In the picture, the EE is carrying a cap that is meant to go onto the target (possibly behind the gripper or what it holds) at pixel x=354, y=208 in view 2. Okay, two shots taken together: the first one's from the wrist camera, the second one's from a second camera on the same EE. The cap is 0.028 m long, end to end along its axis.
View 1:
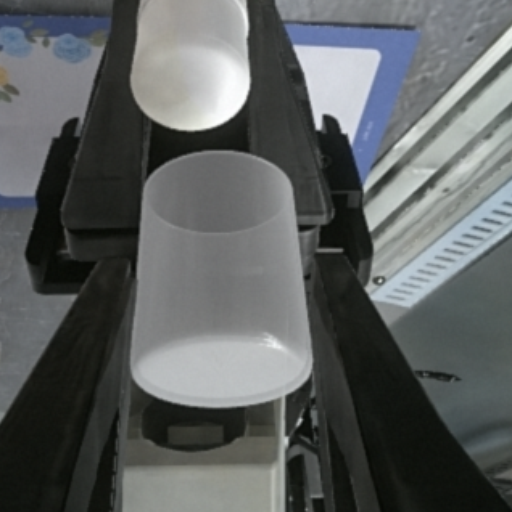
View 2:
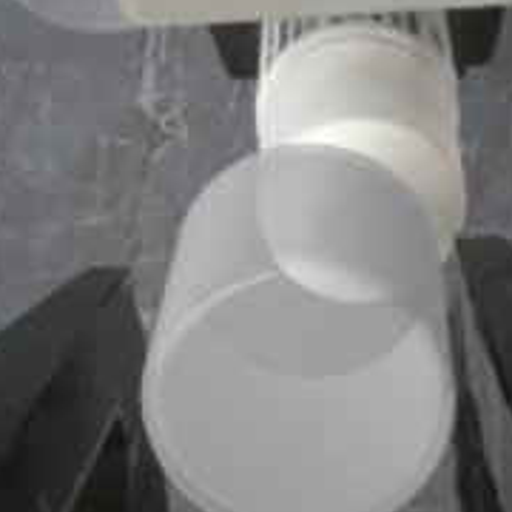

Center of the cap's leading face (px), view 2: x=307, y=266
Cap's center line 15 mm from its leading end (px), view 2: x=302, y=337
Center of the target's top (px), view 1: x=193, y=107
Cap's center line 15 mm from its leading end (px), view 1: x=219, y=283
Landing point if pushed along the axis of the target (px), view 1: x=215, y=113
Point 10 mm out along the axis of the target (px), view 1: x=192, y=151
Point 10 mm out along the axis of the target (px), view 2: x=354, y=246
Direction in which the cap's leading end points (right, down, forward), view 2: [0.03, -0.34, 0.94]
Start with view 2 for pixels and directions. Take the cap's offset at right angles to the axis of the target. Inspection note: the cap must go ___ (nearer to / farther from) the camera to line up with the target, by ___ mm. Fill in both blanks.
Farther from, 1 mm
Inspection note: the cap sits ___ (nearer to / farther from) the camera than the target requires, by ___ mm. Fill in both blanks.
Nearer to, 1 mm
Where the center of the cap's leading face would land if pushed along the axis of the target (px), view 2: x=313, y=196
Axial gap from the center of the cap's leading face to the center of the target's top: 18 mm
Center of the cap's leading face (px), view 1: x=217, y=195
